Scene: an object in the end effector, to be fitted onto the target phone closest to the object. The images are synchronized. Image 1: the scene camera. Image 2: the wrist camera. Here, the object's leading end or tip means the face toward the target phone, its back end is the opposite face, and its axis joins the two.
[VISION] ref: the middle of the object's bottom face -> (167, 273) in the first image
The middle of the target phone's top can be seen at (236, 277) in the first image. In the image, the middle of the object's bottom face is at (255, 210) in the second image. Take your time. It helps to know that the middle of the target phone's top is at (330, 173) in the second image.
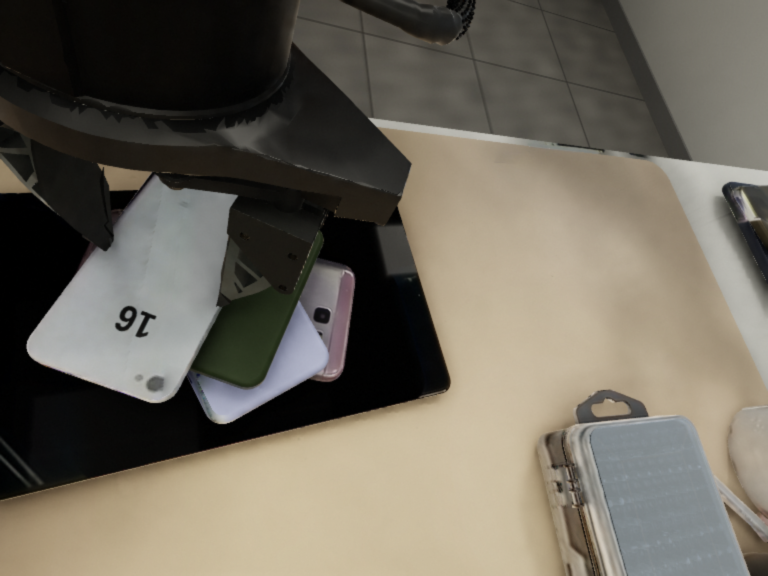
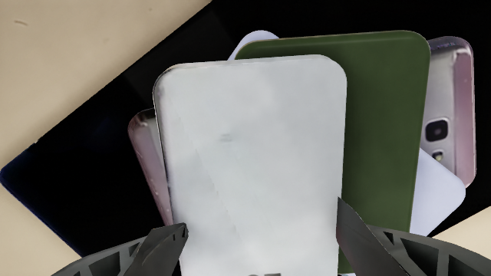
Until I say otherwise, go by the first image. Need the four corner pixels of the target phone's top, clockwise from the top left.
(217, 182), (327, 230), (258, 390), (117, 339)
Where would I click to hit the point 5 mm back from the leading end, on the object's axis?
(166, 268)
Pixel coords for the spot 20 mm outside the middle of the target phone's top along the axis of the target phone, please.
(236, 260)
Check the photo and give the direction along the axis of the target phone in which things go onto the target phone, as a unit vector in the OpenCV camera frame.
[-0.32, 0.39, 0.86]
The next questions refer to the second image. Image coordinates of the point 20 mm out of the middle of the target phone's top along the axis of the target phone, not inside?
(345, 201)
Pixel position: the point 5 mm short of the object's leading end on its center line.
(256, 218)
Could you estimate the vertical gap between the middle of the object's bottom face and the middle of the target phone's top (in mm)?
3.0 mm
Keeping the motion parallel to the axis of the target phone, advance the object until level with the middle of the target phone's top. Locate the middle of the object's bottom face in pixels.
(255, 206)
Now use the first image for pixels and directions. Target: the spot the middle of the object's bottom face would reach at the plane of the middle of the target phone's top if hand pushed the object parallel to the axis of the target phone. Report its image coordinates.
(168, 275)
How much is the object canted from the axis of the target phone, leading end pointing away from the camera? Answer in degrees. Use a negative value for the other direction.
1
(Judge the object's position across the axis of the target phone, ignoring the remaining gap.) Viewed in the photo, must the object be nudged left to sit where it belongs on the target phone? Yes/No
No
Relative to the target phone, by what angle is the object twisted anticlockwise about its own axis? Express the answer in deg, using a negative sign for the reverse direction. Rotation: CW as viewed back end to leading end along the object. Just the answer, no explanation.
0
